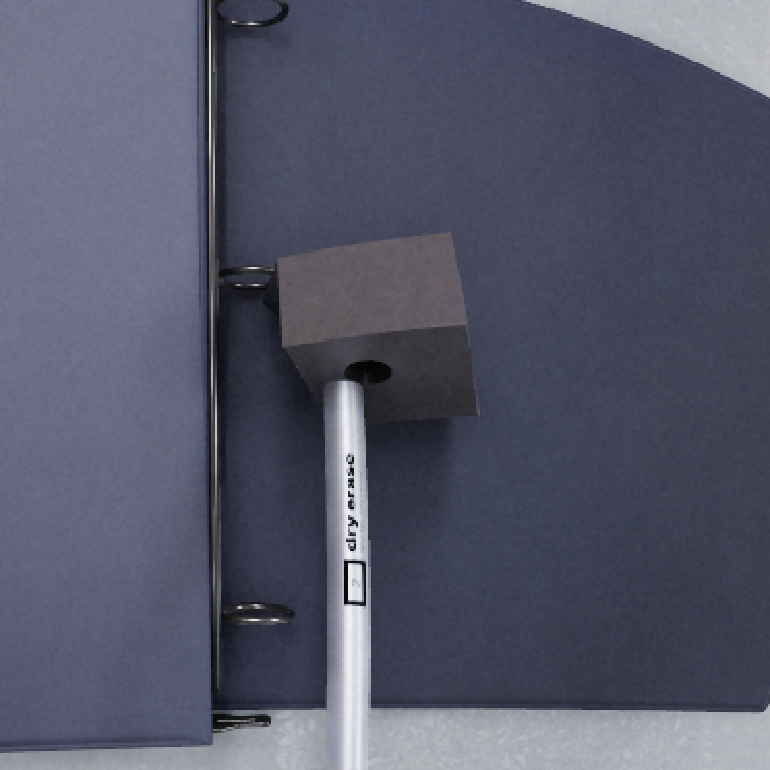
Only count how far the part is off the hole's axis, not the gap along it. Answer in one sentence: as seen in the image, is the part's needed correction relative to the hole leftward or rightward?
Its needed correction is rightward.
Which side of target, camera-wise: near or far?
Far.
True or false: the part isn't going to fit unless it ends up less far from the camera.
True
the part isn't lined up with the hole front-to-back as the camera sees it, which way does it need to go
forward, toward the camera
